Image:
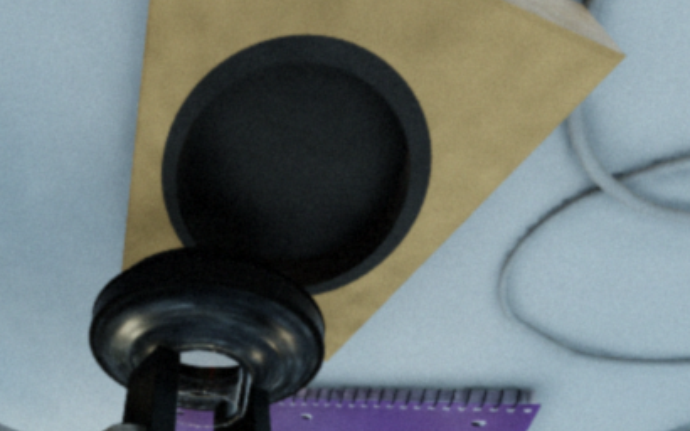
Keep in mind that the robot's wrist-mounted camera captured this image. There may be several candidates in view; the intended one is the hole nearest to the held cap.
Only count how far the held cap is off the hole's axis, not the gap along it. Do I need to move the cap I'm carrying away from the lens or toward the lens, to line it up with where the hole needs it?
I need to move it toward the lens.

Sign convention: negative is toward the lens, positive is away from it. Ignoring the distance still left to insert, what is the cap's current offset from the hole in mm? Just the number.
24.5

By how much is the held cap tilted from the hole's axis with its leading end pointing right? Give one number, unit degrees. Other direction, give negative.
-10

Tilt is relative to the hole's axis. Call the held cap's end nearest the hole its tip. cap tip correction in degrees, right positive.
10

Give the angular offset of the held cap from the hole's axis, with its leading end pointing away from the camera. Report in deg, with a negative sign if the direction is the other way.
-4

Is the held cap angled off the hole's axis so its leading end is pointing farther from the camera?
no

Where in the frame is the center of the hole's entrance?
(282, 201)

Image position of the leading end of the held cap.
(207, 325)

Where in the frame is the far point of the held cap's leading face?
(196, 374)

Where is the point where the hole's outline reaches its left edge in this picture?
(176, 174)

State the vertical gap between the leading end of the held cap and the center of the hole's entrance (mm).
42.7 mm

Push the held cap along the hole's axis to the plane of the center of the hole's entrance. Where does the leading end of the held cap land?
(231, 248)
